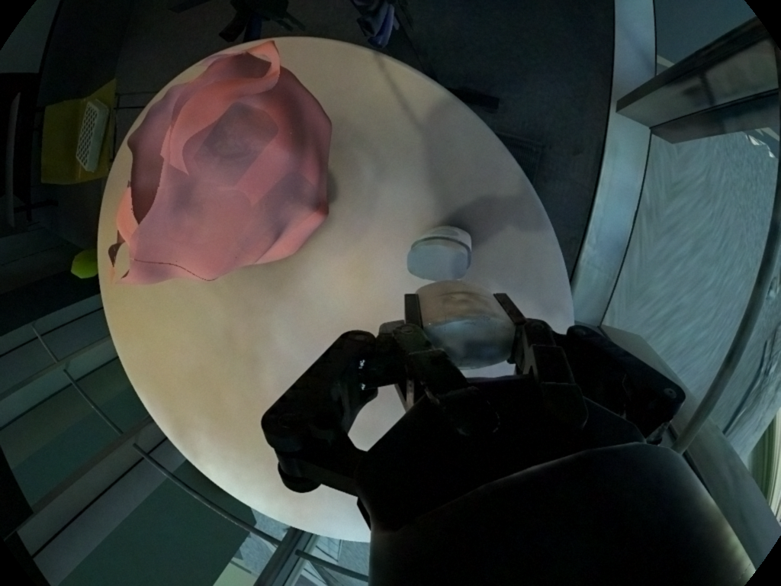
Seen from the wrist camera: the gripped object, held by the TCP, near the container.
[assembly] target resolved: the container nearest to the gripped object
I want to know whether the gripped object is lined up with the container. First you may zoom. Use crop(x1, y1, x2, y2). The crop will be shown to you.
crop(380, 210, 530, 360)
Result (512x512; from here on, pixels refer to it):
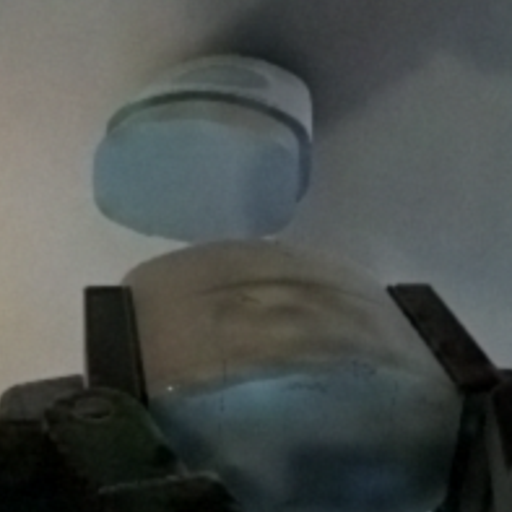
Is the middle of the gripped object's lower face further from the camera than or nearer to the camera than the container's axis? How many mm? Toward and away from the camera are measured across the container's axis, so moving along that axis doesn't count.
further, 11 mm
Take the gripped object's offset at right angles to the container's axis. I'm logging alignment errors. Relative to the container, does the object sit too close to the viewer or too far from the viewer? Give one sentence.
It sits too far from the viewer.
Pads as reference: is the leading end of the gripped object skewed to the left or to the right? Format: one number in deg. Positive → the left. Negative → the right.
-1
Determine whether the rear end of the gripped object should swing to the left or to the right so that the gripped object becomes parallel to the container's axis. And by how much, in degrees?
left, 13°
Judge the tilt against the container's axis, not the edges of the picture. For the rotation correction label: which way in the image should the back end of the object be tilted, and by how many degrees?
Left, 13°
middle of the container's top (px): (194, 182)
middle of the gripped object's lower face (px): (250, 321)
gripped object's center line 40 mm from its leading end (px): (294, 441)
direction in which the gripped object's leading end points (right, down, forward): [0.03, -0.36, 0.93]
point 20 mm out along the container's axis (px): (181, 207)
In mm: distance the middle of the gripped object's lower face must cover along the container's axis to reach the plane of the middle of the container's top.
Unclear from nearly end-on: about 27 to 49 mm. A look from the side would settle it.
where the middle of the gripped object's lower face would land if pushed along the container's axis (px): (262, 260)
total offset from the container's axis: 20 mm
